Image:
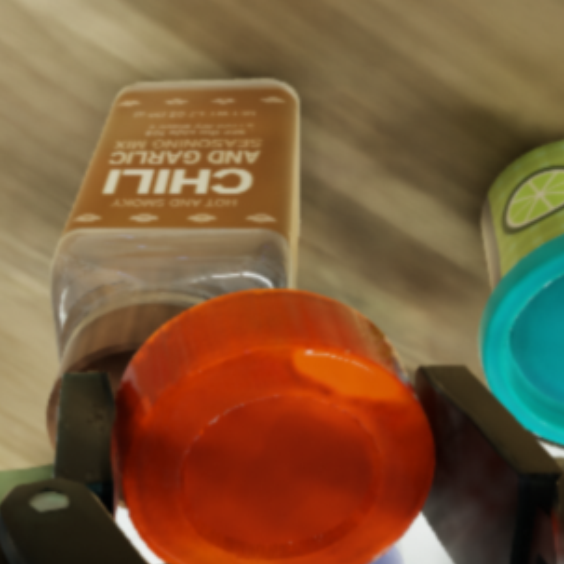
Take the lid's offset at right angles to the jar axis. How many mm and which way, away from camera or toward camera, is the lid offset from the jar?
13 mm toward the camera.
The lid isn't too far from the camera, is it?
No, it isn't.
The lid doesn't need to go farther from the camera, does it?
Yes, it does.
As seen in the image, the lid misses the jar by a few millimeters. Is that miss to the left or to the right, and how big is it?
To the right, 16 mm
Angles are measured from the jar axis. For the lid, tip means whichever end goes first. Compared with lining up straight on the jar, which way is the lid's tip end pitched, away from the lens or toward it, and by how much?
Away from the lens, 5.9°
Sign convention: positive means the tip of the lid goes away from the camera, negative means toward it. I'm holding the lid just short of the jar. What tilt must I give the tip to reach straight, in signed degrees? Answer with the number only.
-5.9
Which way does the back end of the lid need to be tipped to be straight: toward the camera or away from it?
The back end needs to be tipped away from the camera.
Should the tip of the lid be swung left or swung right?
It should be swung right.
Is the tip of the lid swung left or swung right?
It's swung left.
